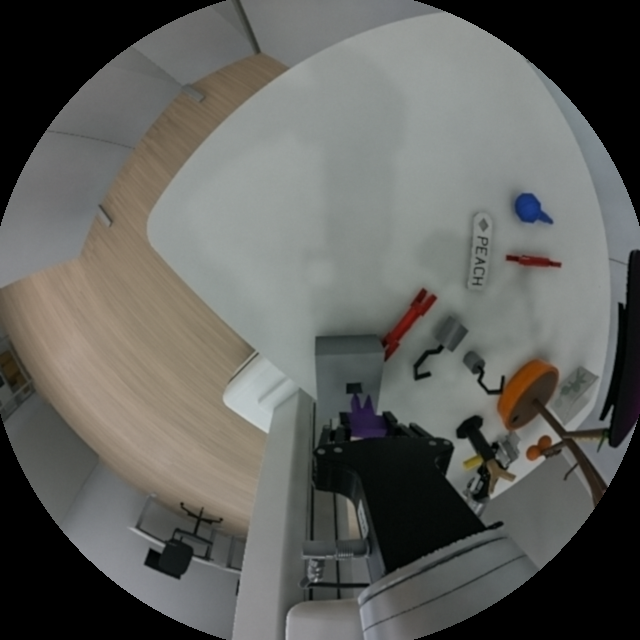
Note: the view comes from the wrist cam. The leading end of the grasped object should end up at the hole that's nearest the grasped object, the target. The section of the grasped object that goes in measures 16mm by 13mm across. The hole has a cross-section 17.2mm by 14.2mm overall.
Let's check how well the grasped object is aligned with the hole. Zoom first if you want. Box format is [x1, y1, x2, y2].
[300, 370, 400, 470]
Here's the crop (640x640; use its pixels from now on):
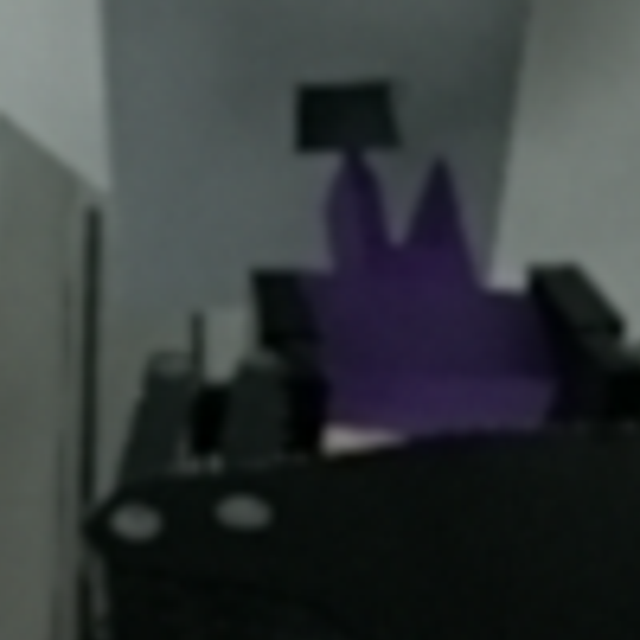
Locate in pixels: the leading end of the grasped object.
(384,182)
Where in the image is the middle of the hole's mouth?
(351,117)
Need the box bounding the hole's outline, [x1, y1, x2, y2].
[293, 77, 410, 155]
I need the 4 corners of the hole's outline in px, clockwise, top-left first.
(295,83), (410,77), (404,149), (293,155)
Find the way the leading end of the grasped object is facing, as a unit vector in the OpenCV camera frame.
[0.00, -0.38, 0.93]
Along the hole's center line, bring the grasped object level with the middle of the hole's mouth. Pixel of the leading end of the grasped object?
(376,146)
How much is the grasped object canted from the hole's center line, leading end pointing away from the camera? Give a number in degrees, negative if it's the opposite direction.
0
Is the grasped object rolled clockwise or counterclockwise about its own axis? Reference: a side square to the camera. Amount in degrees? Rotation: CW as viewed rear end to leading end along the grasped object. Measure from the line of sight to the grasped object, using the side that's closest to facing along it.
clockwise, 26°
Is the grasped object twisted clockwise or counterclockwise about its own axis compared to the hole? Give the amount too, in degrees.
clockwise, 13°
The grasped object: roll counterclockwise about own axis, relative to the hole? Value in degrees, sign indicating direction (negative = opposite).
-13
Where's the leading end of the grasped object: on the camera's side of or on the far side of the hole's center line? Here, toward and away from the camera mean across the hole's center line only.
far side
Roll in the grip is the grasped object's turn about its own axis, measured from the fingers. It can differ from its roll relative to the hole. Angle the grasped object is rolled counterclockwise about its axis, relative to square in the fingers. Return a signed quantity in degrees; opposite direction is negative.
-9
